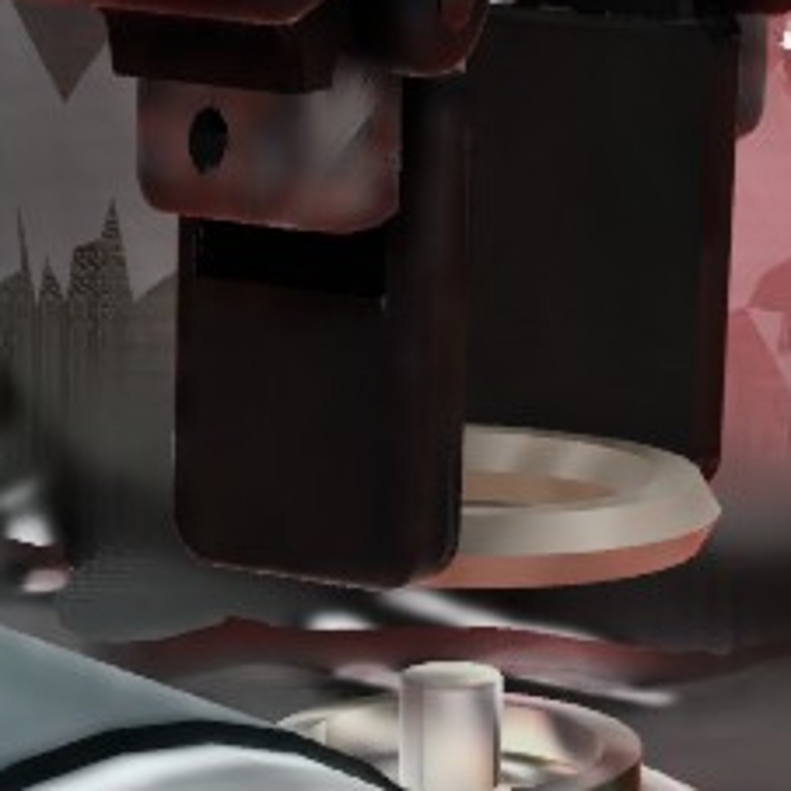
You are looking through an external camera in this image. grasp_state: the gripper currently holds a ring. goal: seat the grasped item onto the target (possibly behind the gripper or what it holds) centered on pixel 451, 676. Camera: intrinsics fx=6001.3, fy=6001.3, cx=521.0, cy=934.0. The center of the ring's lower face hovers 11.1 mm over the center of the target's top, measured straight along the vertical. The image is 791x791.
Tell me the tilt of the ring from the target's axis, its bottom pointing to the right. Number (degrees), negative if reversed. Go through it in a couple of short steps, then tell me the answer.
Bottom at (453, 538)
10 mm back along its center line: (455, 411)
If it were straight, that would be at (453, 413)
The difference has a component of 2.0 px to the right
At about 12.97 px/mm, that's 2.0 / 12.97 = 0.2 mm
Its tail end leans asin(0.2 / 10) = 1° that way, so its bottom points to the left
Final answer: -1
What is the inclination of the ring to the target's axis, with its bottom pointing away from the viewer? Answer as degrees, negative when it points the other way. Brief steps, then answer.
Bottom at (453, 538)
10 mm back along its center line: (455, 411)
If it were straight, that would be at (453, 413)
The difference has a component of 2.4 px away from the viewer
At about 3.19 px/mm, that's 2.4 / 3.19 = 0.8 mm
Its tail end leans asin(0.8 / 10) = 5° that way, so its bottom points toward the viewer
Final answer: -5
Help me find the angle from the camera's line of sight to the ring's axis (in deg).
79
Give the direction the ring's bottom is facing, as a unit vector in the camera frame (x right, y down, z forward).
[-0.02, 0.97, 0.26]
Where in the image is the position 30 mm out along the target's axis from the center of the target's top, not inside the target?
(452, 300)
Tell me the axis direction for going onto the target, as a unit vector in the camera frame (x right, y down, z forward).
[-0.01, 0.94, 0.33]
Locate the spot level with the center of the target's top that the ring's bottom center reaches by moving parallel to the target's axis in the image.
(452, 675)
